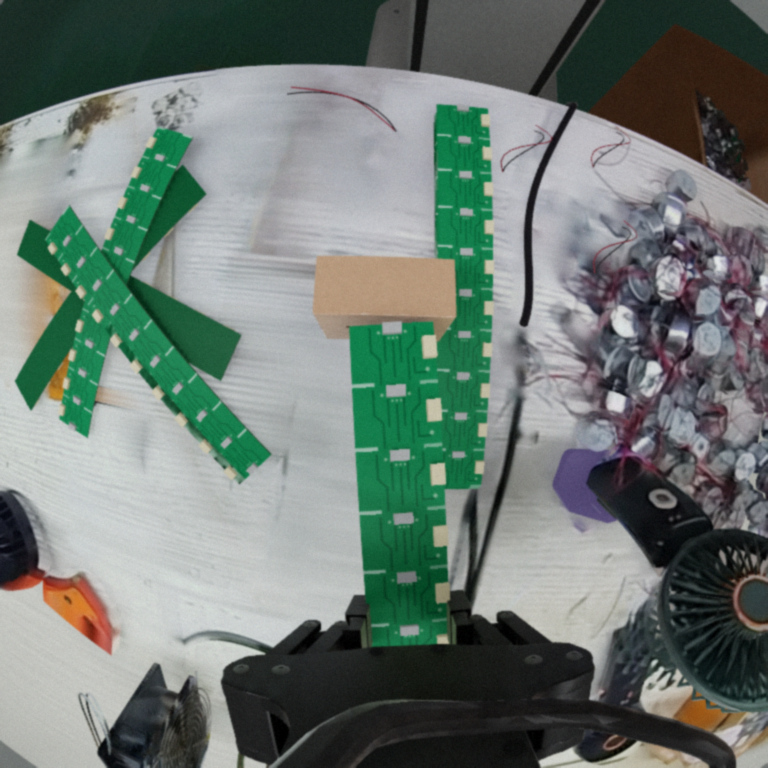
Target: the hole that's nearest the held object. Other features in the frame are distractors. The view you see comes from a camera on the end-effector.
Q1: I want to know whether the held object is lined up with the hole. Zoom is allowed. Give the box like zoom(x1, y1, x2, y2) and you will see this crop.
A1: zoom(230, 250, 610, 630)
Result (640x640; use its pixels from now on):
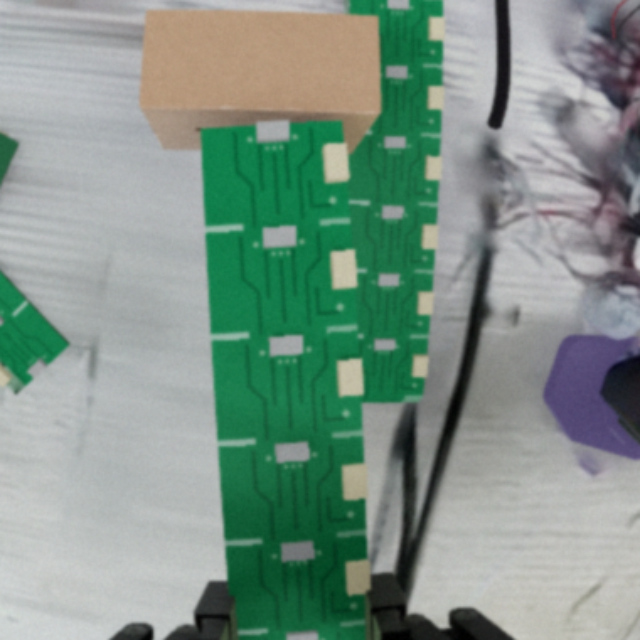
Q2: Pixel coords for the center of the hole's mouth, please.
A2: (263, 128)
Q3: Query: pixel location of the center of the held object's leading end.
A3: (271, 122)
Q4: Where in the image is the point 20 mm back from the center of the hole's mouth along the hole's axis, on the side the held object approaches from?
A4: (262, 209)
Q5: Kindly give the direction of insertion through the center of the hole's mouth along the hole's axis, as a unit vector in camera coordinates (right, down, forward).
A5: [0.02, -0.99, 0.11]
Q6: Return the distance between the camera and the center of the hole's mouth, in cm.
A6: 16.3 cm
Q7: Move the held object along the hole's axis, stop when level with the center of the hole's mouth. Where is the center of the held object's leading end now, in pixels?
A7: (271, 106)
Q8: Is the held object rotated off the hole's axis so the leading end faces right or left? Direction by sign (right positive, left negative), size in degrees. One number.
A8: -5
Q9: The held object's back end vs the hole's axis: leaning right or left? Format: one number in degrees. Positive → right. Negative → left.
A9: 5
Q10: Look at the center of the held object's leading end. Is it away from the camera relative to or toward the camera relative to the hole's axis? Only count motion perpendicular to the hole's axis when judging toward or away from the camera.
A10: Toward
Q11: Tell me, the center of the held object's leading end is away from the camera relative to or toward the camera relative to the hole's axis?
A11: Toward
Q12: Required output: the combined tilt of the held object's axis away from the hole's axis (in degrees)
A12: 5°
